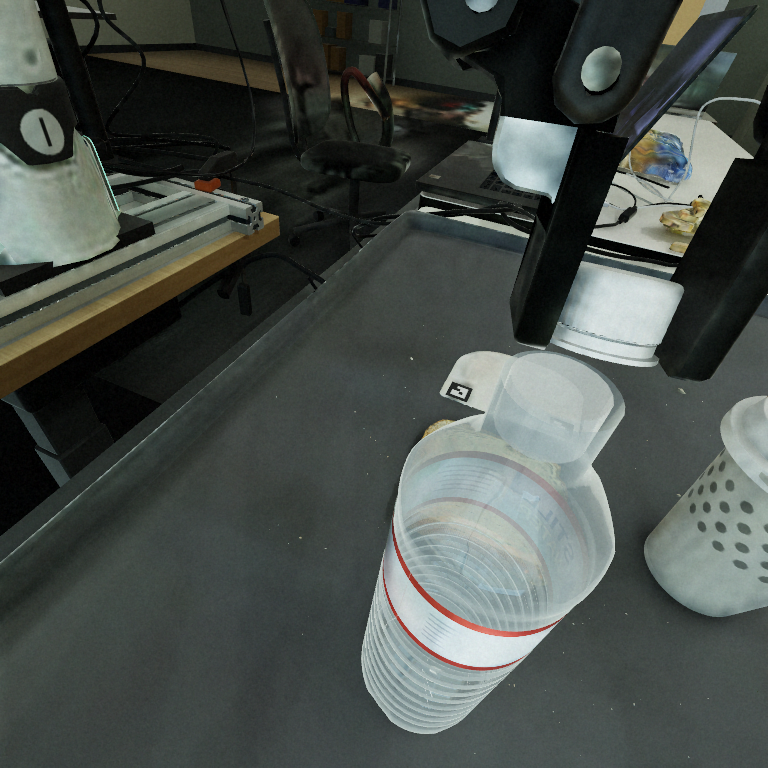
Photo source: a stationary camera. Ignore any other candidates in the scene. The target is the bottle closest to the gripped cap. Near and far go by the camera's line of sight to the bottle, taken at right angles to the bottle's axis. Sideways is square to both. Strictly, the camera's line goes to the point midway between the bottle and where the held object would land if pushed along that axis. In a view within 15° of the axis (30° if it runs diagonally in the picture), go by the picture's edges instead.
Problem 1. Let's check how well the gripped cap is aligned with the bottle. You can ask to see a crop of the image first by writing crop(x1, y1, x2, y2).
crop(450, 210, 730, 490)
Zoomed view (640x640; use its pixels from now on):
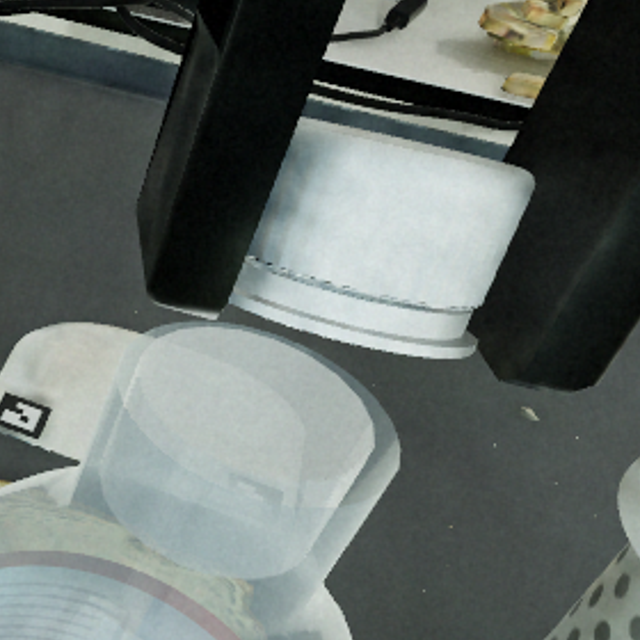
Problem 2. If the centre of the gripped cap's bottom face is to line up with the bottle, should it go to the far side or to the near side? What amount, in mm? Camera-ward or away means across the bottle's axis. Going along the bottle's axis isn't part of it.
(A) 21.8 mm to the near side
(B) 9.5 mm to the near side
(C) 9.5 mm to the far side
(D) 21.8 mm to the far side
B
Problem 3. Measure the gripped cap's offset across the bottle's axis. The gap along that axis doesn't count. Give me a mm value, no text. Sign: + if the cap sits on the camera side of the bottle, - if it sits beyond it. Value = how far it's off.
-9.5
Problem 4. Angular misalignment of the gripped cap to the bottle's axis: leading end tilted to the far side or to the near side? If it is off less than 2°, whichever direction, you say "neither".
Near side
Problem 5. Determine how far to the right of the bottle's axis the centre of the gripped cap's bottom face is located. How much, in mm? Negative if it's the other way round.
1.5
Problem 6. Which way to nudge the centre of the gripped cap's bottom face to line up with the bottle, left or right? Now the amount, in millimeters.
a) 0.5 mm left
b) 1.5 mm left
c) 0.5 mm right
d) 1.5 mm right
b
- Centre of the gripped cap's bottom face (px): [316, 308]
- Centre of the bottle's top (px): [254, 396]
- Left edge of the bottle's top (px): [143, 349]
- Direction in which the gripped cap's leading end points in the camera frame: [-0.19, 0.91, 0.38]
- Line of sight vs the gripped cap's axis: 79°
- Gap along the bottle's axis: 5.6 mm
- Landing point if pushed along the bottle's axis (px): [293, 354]
